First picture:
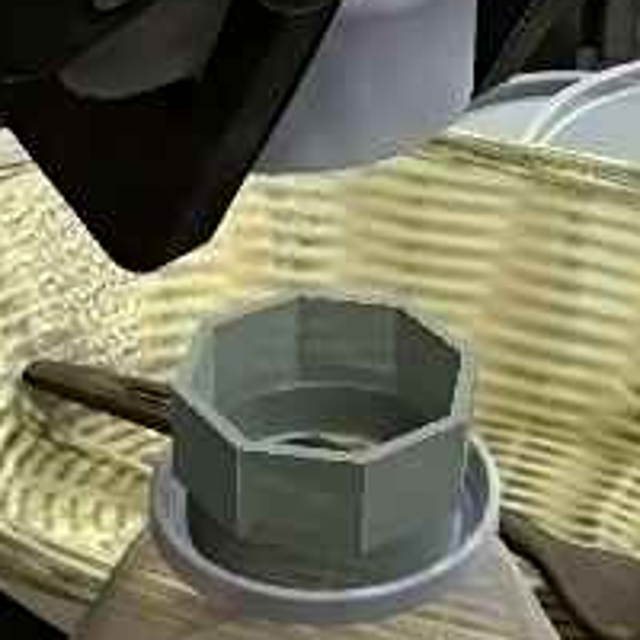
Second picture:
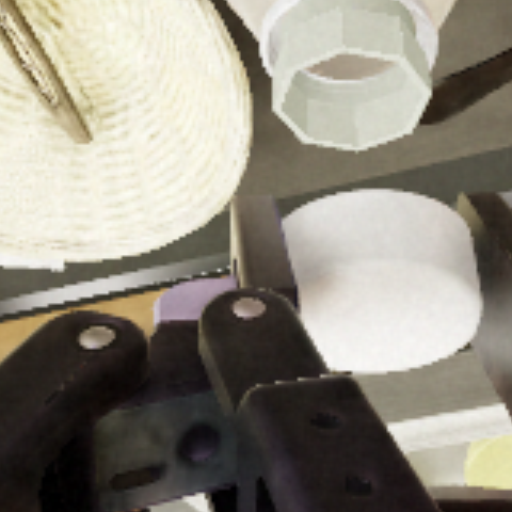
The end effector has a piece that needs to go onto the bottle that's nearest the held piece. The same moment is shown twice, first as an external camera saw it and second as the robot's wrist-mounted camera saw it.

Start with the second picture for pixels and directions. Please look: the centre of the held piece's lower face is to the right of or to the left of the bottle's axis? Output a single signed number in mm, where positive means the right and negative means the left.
0.8

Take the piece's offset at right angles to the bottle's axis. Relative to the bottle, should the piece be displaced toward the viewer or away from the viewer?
Toward the viewer

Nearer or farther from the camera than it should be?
farther
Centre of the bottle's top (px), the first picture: [327, 368]
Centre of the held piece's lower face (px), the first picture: [273, 78]
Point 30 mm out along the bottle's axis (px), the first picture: [334, 75]
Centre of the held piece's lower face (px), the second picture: [368, 250]
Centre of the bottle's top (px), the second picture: [351, 102]
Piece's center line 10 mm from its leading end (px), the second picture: [373, 303]
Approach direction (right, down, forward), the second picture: [0.04, -0.73, 0.68]
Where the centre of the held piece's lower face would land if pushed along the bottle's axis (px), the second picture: [358, 122]
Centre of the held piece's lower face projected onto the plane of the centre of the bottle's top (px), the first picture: [272, 351]

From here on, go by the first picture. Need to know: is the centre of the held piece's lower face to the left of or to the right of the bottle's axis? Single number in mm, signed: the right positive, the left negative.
-5.1

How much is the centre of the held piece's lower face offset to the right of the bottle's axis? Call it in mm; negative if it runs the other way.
-5.1

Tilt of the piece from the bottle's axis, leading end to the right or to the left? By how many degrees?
0.3° right
